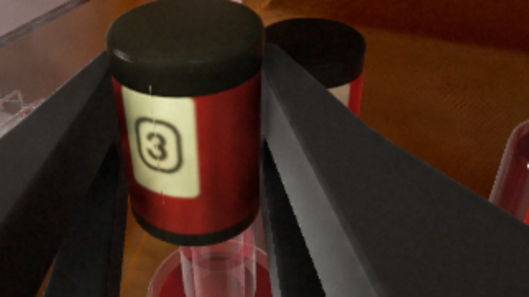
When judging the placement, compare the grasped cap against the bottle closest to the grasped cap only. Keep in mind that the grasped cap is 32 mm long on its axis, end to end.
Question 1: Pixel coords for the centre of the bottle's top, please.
(216,240)

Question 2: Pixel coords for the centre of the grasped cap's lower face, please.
(194,197)

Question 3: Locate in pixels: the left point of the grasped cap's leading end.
(130,200)

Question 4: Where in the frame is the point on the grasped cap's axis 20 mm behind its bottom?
(188,95)

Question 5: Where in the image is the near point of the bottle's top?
(219,271)

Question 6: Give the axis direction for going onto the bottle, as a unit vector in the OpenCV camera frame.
[0.11, 0.86, 0.50]

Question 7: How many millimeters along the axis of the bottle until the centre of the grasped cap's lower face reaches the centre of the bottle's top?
9 mm

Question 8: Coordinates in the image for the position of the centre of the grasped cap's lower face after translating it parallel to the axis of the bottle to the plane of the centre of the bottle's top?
(198,234)

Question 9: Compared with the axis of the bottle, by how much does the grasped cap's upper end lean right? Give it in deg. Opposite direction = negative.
1

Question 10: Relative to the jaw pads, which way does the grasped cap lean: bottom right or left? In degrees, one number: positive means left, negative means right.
0

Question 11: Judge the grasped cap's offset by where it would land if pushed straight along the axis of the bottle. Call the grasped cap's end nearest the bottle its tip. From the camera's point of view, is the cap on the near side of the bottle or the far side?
The far side.

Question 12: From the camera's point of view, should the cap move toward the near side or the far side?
Toward the near side.

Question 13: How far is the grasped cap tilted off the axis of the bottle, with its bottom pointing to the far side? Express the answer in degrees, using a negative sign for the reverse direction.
-1
